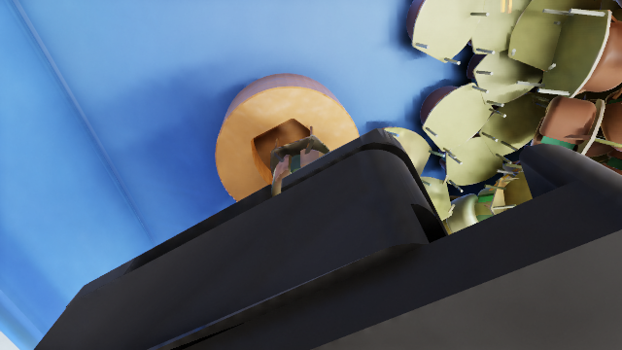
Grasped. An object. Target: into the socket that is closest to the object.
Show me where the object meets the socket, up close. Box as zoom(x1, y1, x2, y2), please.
zoom(190, 30, 380, 220)
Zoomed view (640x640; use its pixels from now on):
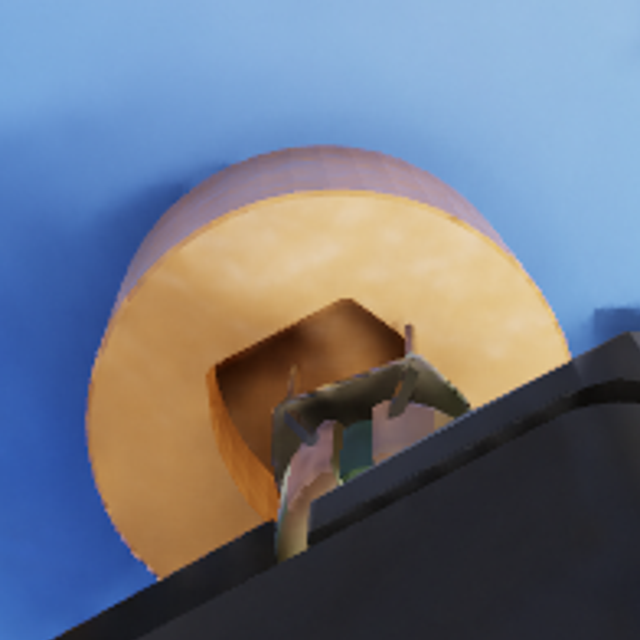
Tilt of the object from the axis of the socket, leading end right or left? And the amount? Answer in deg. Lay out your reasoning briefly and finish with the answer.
Leading end at x=391, y=440
10 mm back along its center line: x=392, y=477
If it were straight, that would be at x=400, y=473
The difference has a component of 8.7 px left
At about 7.94 px/mm, that's 8.7 / 7.94 = 1.1 mm
Its back end leans asin(1.1 / 10) = 6° that way, so its leading end points right
=> 6 degrees right
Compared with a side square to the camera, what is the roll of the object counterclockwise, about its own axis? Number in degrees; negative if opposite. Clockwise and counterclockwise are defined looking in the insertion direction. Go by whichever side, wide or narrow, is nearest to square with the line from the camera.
20
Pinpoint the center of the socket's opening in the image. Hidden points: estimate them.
x=338, y=439
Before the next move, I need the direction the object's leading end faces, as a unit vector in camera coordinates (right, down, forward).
[-0.02, -0.50, 0.87]
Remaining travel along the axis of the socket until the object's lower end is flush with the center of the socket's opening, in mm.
1.4 mm
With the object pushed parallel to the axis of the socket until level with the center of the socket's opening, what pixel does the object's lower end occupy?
x=390, y=436
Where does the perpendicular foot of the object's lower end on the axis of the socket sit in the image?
x=339, y=444
